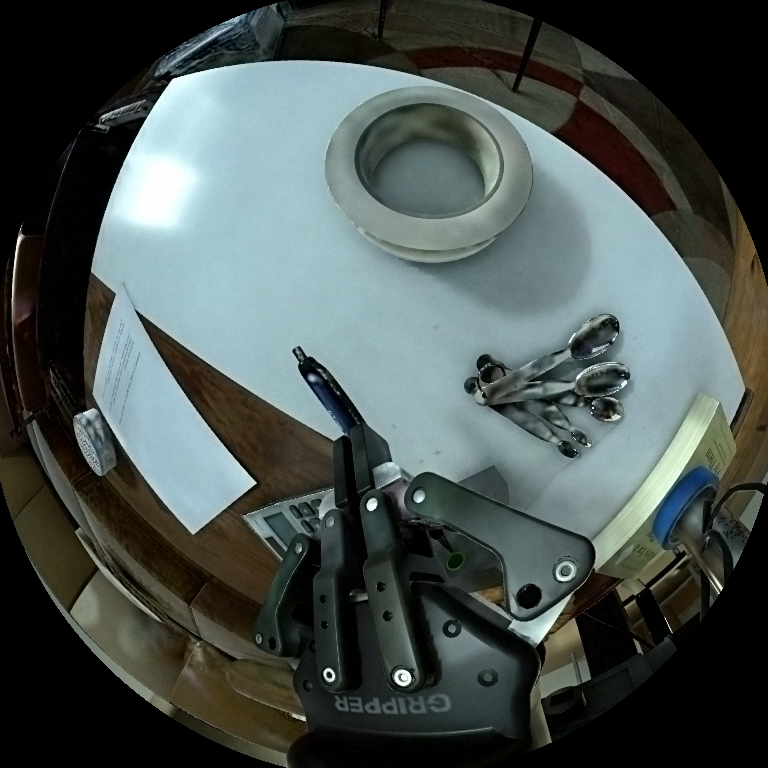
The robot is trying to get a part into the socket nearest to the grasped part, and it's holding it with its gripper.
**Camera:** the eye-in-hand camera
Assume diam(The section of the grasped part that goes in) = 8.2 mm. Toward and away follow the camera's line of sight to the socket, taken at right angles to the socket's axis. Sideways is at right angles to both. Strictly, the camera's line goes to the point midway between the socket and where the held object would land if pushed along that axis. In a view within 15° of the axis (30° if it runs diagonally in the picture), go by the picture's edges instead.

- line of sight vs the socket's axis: 45°
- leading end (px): (452, 552)

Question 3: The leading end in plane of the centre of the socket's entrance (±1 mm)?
yes
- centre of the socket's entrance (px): (455, 561)
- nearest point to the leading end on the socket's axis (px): (455, 561)

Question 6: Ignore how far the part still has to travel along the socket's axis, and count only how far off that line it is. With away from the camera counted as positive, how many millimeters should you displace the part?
-7 mm
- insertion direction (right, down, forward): [0.64, 0.75, 0.13]
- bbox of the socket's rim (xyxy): [447, 553, 463, 568]
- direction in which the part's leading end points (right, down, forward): [0.58, 0.81, 0.05]
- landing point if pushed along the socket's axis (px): (452, 552)
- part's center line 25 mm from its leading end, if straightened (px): (428, 530)
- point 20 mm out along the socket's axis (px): (436, 544)

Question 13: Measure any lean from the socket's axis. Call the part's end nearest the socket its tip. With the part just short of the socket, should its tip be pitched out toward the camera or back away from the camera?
Back away from the camera
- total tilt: 7°
